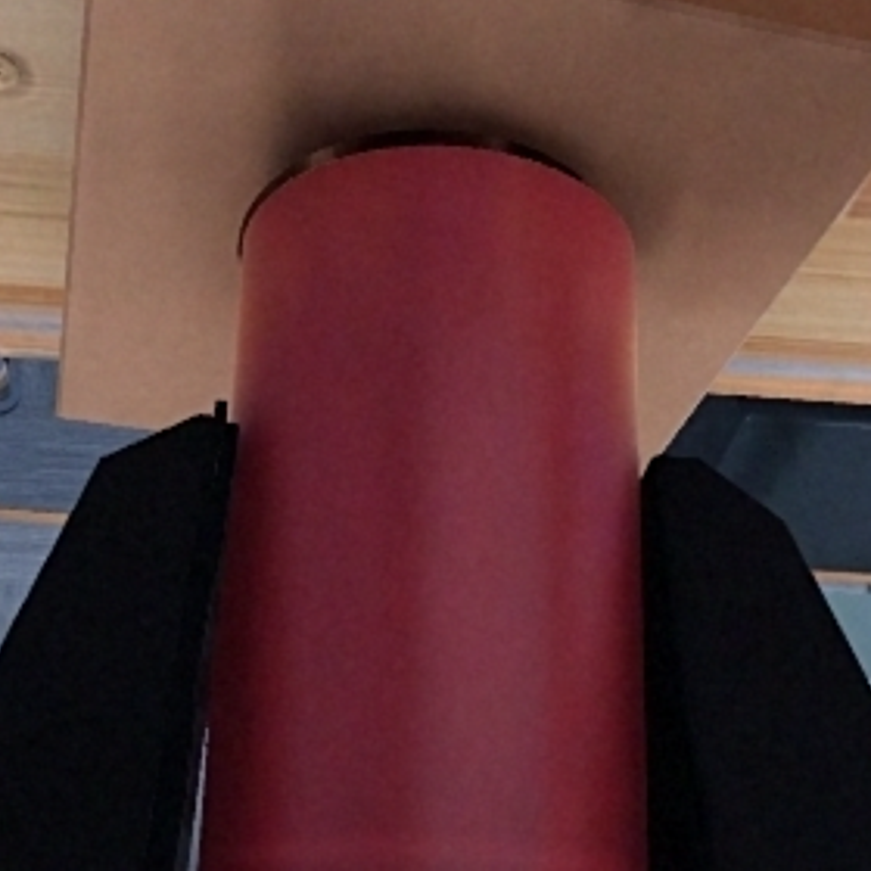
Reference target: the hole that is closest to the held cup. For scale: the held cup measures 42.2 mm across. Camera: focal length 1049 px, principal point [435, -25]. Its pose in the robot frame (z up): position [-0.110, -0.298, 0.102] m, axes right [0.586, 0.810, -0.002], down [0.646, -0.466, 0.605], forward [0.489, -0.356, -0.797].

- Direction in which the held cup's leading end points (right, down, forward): [0.02, -0.68, 0.73]
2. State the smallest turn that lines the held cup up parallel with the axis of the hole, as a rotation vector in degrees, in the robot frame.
[-4, -4, 0]
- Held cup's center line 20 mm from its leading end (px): [433, 451]
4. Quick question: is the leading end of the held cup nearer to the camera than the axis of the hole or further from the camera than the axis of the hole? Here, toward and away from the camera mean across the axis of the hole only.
Nearer
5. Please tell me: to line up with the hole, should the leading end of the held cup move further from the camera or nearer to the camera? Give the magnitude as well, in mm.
Further, 3.8 mm
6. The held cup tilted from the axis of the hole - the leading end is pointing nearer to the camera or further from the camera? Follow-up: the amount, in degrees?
Nearer, 6°
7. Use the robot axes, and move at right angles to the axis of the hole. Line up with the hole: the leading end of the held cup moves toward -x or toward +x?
+x
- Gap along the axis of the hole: 3.0 mm
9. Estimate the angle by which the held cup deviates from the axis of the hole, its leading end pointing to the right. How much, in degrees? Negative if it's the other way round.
+1
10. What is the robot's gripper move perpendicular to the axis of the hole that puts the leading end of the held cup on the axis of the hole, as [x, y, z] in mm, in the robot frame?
[2.4, -3.0, 0.0]
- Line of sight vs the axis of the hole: 53°
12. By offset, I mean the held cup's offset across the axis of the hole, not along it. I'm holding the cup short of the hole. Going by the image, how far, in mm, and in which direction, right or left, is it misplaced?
1.0 mm, right
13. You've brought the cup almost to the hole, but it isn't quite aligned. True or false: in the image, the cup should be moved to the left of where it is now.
True
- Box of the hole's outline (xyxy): [238, 129, 618, 371]
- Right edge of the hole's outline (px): [619, 264]
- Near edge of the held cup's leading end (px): [438, 143]
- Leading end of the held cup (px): [438, 264]
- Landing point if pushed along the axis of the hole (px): [438, 242]
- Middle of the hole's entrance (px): [429, 263]
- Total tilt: 6°
